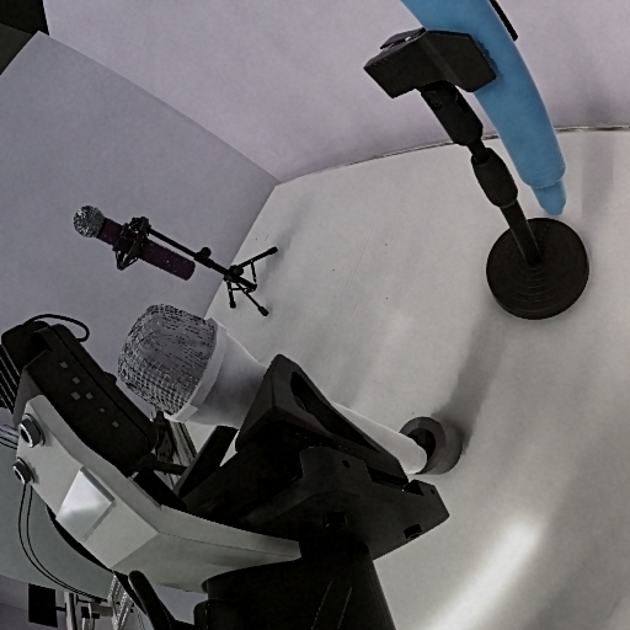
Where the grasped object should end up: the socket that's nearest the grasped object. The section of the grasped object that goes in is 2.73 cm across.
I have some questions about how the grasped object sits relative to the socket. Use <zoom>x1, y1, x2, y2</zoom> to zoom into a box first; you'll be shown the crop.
<zoom>340, 380, 470, 510</zoom>
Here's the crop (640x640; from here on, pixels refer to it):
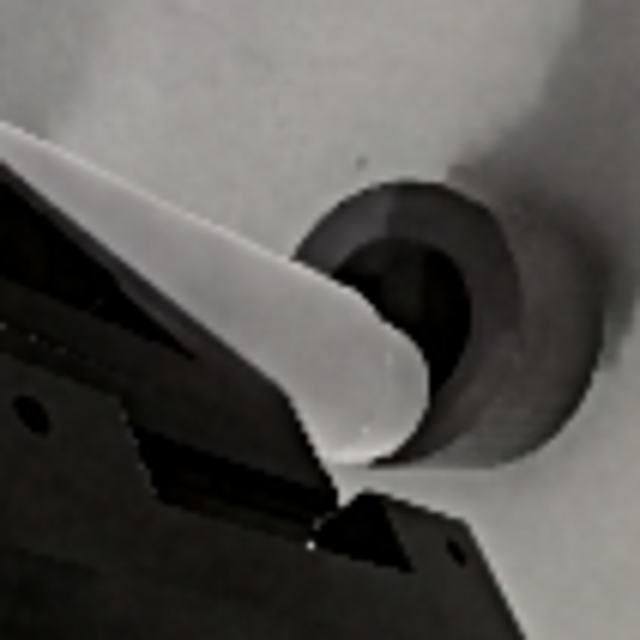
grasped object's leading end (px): (370, 394)
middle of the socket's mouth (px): (391, 322)
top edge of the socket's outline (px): (407, 235)
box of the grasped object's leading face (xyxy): [311, 327, 431, 461]
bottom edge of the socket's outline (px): (374, 409)
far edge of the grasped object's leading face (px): (313, 384)
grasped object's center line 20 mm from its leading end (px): (313, 375)
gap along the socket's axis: 4 mm
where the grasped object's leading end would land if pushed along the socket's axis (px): (381, 395)
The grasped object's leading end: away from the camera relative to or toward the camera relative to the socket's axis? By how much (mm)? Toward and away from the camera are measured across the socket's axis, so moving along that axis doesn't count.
1 mm toward
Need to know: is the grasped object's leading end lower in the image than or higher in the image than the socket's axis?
lower
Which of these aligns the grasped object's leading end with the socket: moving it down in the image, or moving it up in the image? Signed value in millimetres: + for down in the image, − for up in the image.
-13
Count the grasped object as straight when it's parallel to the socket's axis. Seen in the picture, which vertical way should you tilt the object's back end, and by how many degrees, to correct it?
Down, 5°
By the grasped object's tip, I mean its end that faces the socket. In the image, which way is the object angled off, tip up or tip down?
Tip down
